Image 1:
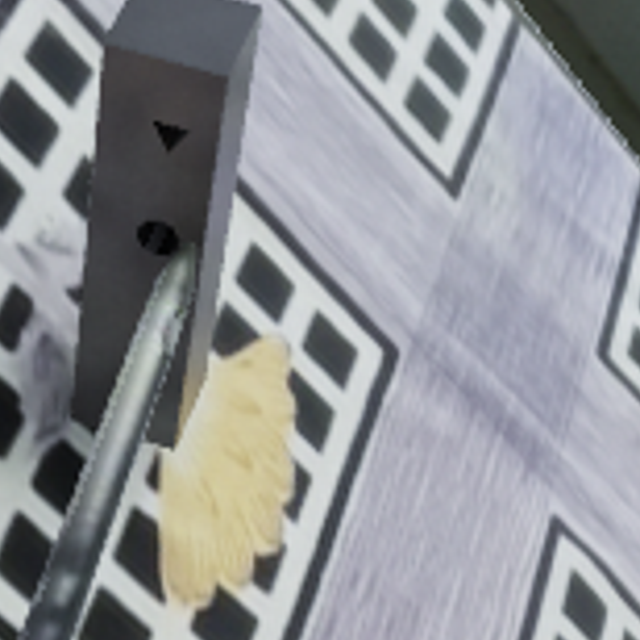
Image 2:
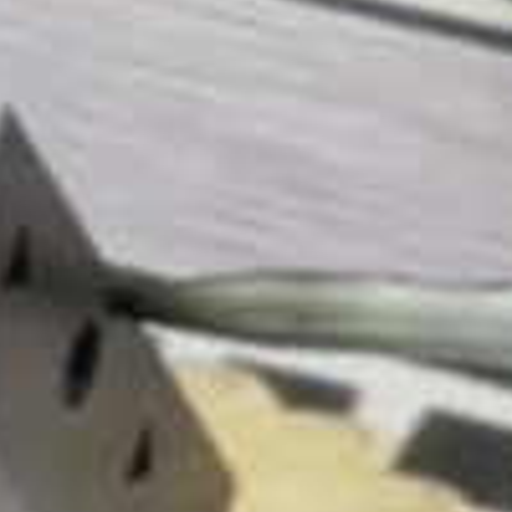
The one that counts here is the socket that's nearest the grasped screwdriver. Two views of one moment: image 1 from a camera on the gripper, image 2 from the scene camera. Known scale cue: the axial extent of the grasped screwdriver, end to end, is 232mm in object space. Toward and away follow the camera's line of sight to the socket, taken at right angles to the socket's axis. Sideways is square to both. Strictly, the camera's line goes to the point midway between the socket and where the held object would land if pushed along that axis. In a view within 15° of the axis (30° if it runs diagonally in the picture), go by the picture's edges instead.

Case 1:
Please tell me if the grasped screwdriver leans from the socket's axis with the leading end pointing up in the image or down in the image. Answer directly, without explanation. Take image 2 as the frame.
Down
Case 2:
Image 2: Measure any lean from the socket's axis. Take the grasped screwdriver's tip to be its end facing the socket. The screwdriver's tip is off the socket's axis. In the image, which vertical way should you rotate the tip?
Up
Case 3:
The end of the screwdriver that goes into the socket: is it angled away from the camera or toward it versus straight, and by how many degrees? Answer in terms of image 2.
Away from the camera, 12.4°
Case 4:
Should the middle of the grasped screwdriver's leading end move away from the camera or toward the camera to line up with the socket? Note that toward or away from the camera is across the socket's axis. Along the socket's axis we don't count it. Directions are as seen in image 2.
Toward
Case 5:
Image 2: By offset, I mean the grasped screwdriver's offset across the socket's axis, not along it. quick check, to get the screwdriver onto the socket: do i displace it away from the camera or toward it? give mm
toward the camera, 1.2 mm
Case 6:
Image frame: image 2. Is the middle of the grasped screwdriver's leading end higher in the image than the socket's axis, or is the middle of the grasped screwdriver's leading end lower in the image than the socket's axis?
Higher
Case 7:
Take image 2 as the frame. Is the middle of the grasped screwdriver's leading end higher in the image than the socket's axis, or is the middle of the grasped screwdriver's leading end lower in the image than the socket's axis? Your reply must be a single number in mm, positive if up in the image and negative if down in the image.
5.4
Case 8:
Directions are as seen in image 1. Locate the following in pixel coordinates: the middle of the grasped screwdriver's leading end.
(189, 247)
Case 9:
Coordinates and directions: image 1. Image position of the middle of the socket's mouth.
(157, 238)
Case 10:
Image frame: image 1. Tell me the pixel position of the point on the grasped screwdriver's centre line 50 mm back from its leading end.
(129, 398)
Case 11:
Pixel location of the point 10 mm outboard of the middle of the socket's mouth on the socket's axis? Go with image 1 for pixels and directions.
(139, 276)
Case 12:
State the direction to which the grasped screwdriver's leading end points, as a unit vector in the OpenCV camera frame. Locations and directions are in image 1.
[0.17, -0.51, 0.84]
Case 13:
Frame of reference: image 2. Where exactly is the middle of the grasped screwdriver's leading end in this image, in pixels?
(111, 300)
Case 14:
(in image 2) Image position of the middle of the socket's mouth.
(81, 364)
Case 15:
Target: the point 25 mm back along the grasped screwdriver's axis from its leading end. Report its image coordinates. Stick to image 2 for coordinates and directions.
(389, 316)
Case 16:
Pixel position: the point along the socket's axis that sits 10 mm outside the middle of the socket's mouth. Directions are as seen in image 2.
(199, 394)
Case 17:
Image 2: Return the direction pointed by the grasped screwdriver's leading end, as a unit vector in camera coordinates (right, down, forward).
[-0.87, -0.08, 0.49]
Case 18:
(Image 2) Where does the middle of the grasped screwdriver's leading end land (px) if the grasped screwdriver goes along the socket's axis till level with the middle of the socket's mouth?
(103, 298)
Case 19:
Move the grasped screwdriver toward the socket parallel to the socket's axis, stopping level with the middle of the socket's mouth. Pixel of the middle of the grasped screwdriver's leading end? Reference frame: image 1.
(190, 245)
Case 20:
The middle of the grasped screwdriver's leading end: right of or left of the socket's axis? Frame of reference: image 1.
Right
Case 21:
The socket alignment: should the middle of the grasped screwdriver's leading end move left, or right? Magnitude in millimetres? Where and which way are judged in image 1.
Left, 5.3 mm
